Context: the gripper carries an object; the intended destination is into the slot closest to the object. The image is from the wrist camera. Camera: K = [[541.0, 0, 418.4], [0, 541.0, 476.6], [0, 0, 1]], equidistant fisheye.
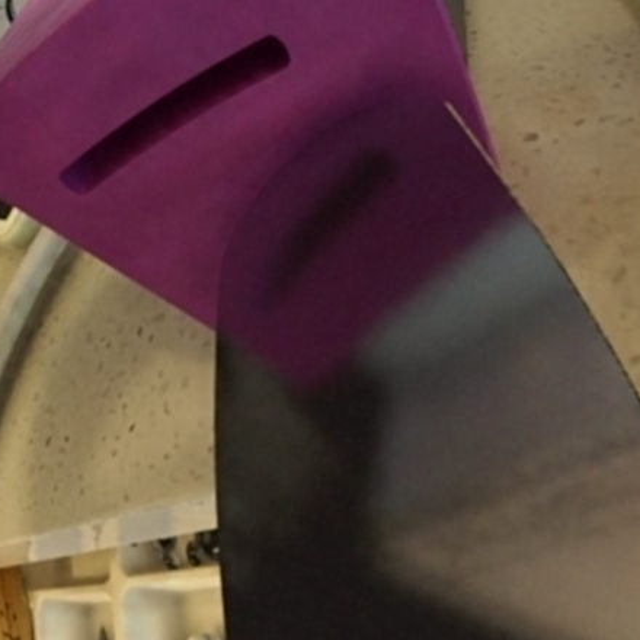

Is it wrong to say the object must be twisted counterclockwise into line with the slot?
Yes

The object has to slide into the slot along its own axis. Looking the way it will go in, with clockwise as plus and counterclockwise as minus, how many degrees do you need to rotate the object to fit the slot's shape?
+11°

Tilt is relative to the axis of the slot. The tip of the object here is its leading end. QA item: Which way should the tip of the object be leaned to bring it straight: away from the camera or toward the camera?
The tip should be leaned 14° toward the camera.

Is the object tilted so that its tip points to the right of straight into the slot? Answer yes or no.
yes

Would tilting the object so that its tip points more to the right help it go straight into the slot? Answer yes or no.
no

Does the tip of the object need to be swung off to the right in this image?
No.

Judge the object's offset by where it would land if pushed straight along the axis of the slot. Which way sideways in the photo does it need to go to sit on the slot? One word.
left

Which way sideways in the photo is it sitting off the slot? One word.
right

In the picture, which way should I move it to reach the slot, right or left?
left
